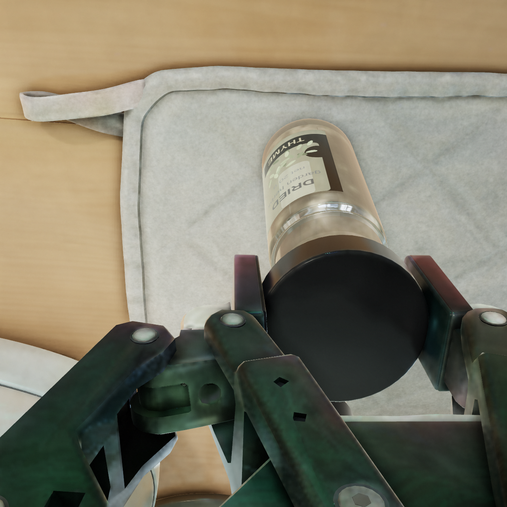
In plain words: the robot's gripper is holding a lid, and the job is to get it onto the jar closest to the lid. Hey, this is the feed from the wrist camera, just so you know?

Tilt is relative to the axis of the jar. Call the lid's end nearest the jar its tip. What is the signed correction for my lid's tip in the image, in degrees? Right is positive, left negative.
4°
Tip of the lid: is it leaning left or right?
Left.
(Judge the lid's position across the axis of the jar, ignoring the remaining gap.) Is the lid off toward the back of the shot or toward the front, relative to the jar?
Toward the front
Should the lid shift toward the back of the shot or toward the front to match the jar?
Toward the back
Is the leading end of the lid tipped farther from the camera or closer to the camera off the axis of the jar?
farther
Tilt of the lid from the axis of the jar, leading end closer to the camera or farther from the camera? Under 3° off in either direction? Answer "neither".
farther
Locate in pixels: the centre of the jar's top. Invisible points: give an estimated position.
(333, 279)
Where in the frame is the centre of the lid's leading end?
(336, 310)
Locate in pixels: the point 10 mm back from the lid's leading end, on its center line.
(343, 329)
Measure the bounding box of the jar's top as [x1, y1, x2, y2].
[276, 231, 390, 322]
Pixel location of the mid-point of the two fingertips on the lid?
(327, 282)
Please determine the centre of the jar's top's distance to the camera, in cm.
19.2 cm
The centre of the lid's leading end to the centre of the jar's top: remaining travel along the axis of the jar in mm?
28.4 mm
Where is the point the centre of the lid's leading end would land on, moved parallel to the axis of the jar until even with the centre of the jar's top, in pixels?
(324, 251)
